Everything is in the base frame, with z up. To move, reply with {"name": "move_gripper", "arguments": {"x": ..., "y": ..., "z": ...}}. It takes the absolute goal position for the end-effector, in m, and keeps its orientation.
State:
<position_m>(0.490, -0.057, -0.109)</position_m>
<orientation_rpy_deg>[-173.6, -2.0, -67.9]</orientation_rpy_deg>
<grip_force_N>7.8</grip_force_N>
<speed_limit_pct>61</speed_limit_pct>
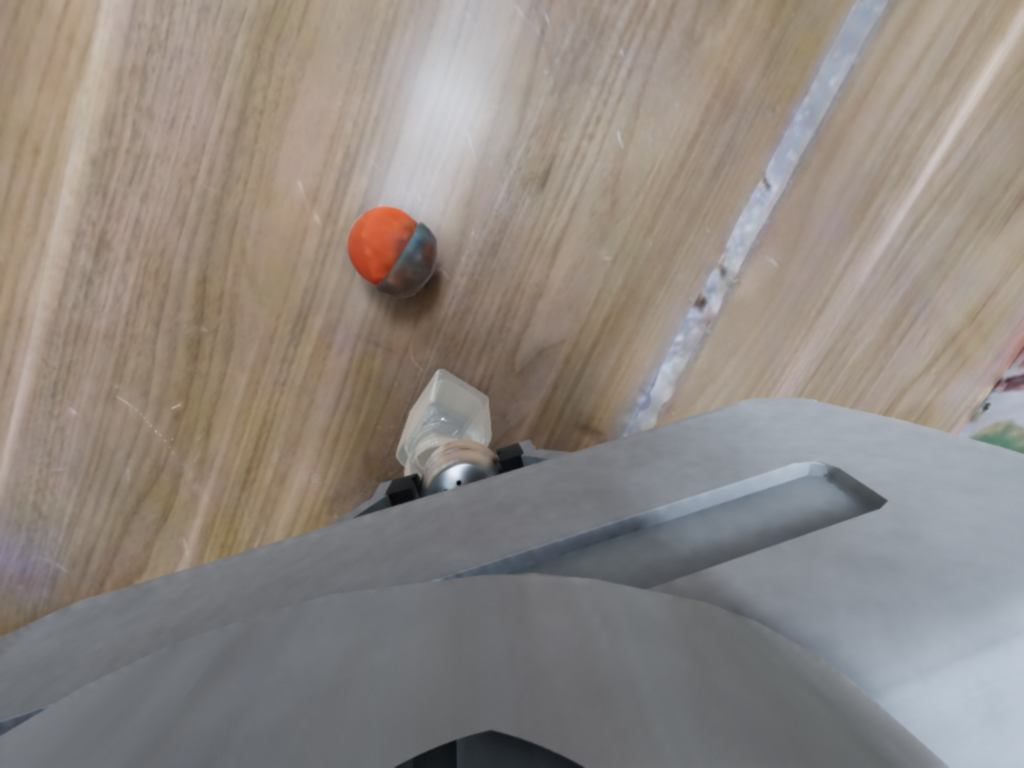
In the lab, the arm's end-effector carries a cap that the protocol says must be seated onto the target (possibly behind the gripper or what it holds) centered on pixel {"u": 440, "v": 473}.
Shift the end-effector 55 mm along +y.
{"name": "move_gripper", "arguments": {"x": 0.490, "y": -0.002, "z": -0.109}}
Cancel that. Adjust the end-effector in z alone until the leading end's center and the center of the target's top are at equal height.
{"name": "move_gripper", "arguments": {"x": 0.490, "y": -0.057, "z": -0.114}}
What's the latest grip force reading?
7.8 N
